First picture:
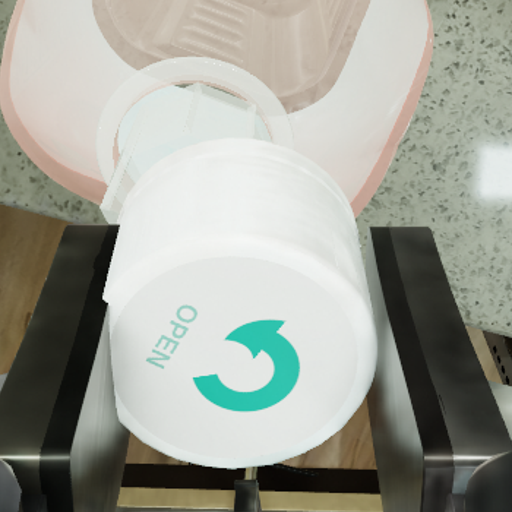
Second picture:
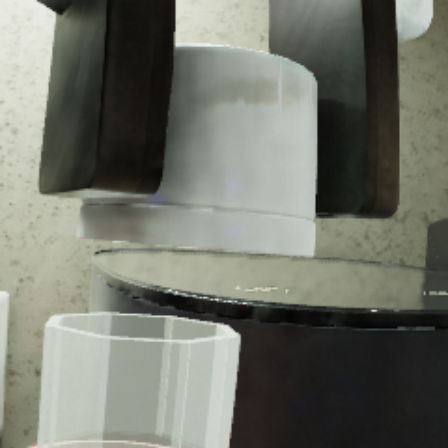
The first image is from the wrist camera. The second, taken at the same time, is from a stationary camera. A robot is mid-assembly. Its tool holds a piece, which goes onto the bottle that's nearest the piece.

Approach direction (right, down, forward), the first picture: [0.01, -0.34, 0.94]
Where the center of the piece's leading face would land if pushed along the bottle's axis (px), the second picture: [190, 325]
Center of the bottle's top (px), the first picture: [190, 208]
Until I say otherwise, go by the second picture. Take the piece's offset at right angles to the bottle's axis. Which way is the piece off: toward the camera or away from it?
Away from the camera, 3.4 mm.
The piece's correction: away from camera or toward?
Toward the camera.
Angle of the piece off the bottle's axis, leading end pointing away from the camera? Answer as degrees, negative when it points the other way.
0.1
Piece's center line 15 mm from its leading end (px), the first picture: [233, 314]
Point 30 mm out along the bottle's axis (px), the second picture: [154, 88]
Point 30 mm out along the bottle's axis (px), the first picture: [162, 342]
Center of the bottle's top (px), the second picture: [142, 325]
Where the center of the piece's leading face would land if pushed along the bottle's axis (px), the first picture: [240, 207]
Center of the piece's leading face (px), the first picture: [237, 244]
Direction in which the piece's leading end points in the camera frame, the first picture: [-0.01, -0.35, 0.94]
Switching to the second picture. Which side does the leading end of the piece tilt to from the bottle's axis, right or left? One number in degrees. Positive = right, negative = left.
-1.2
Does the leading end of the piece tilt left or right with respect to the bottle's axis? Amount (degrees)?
1.2° left
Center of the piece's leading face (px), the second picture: [195, 248]
